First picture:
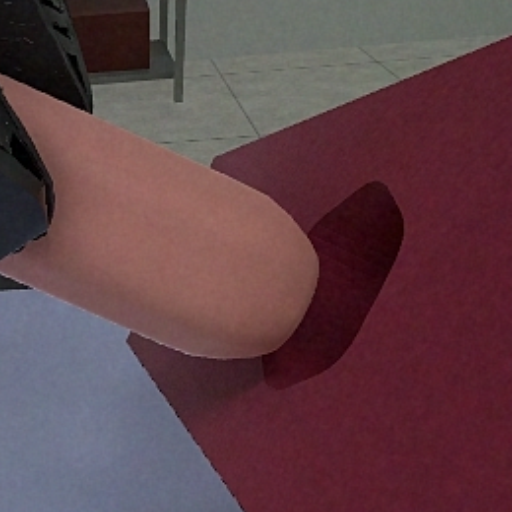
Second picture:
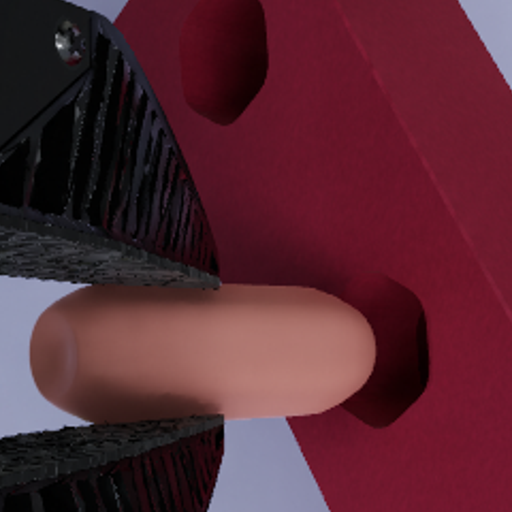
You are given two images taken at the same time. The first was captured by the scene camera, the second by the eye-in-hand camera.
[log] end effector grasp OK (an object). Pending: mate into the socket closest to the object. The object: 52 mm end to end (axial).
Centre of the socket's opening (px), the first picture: [321, 286]
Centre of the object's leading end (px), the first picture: [287, 302]
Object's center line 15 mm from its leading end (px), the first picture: [172, 251]
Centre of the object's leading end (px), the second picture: [350, 349]
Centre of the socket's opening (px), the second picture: [374, 349]
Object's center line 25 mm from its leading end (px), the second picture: [224, 352]
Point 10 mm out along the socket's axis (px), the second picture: [328, 349]
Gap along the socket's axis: 1.8 mm
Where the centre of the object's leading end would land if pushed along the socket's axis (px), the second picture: [358, 349]
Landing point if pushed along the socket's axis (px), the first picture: [301, 309]
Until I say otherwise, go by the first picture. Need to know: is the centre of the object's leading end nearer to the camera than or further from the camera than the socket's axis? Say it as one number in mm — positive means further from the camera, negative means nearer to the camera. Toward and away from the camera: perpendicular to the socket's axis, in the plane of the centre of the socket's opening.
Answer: 1.9
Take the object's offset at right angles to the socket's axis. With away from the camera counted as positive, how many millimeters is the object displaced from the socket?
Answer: 1.9 mm
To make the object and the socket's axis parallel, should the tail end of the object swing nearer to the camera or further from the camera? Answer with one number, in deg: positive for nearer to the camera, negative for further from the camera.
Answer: 0
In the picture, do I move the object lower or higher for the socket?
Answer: Move it higher in the picture.
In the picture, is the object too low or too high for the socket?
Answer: It's too low in the picture.
